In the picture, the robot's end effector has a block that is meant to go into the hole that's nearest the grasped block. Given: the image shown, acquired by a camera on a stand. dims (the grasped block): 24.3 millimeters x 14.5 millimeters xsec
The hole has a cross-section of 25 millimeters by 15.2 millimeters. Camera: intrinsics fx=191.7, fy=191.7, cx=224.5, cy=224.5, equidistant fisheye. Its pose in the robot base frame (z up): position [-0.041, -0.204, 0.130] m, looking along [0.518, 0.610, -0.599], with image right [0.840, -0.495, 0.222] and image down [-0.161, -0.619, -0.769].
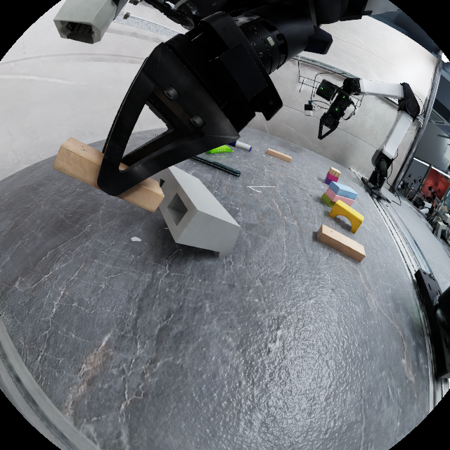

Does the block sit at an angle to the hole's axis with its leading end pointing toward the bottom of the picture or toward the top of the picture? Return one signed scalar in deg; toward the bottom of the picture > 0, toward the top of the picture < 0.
+4
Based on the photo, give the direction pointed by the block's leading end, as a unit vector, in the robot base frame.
[0.85, -0.06, -0.53]
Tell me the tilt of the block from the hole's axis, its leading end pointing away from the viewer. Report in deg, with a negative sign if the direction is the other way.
-2
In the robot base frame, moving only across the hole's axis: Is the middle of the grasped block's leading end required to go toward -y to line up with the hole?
Yes
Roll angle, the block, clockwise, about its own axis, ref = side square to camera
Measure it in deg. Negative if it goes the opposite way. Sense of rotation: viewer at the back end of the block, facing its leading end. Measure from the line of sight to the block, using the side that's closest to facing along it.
+20
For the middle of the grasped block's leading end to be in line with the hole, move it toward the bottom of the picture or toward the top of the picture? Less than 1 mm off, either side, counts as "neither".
Down
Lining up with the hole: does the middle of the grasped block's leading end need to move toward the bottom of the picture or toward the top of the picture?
Down
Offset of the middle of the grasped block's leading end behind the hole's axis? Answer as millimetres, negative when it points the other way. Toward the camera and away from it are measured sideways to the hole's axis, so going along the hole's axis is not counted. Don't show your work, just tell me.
+5.0
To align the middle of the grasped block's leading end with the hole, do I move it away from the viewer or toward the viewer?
Toward
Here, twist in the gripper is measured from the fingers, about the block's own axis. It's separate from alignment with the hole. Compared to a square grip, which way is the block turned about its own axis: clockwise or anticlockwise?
Clockwise
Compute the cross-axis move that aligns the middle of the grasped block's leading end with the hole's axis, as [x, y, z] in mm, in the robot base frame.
[-0.3, -5.8, -0.6]
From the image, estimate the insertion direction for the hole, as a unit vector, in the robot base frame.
[0.87, 0.00, -0.49]
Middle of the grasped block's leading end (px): (156, 196)
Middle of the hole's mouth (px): (176, 208)
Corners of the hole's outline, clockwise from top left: (176, 192), (188, 210), (176, 226), (167, 207)
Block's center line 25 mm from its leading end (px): (126, 182)
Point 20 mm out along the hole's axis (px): (154, 200)
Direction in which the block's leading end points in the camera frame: [0.62, 0.31, 0.72]
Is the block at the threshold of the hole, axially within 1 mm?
No
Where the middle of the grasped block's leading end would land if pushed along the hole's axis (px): (174, 203)
